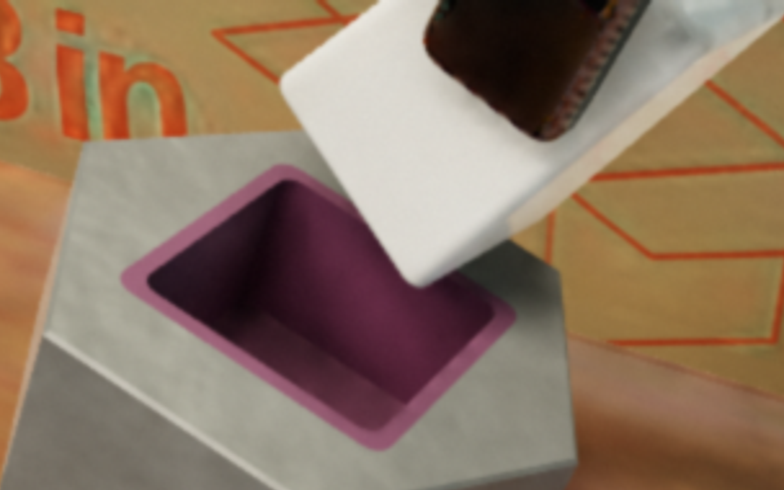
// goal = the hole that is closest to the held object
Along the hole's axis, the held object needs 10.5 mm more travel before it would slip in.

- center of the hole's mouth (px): (328, 297)
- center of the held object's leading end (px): (413, 154)
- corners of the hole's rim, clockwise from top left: (138, 281), (288, 174), (500, 311), (373, 436)
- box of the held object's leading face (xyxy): [268, 25, 543, 295]
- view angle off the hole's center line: 52 degrees
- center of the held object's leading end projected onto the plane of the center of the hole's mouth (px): (390, 209)
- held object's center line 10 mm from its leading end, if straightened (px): (436, 99)

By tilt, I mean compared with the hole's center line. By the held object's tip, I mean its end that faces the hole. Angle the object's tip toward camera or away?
toward

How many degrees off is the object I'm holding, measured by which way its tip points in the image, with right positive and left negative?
-22°

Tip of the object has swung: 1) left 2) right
1

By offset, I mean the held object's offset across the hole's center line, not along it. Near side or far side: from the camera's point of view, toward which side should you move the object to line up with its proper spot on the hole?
Near side

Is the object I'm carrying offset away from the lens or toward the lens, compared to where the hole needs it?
It's offset away from the lens.

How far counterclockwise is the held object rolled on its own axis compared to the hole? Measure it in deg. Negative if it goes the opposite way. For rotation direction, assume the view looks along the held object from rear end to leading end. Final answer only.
-8
